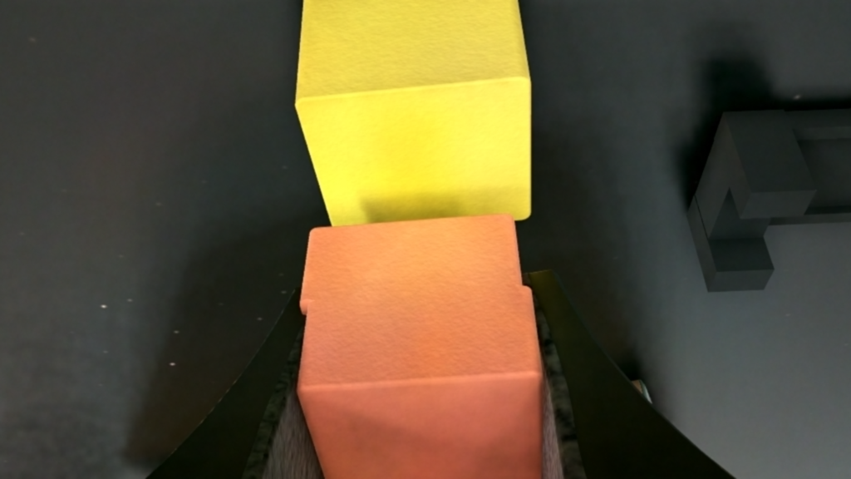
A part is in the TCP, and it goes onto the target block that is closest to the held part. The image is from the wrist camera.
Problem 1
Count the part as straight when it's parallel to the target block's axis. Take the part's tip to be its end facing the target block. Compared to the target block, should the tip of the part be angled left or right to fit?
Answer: Left.

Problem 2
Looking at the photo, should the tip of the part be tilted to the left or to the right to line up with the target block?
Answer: To the left.
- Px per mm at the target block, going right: 6.1

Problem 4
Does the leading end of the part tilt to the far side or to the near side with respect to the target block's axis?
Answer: Far side
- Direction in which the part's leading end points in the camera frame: [0.00, -0.68, 0.74]
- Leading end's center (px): [421, 293]

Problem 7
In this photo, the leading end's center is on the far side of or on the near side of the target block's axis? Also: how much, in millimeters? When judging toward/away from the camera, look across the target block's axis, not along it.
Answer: Far side, 20.1 mm

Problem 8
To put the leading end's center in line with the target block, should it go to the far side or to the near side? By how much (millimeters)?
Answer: Near side, 20.1 mm
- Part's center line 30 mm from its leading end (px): [421, 439]
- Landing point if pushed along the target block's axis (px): [419, 239]
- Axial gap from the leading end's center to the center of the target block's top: 11.7 mm
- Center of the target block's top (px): [422, 165]
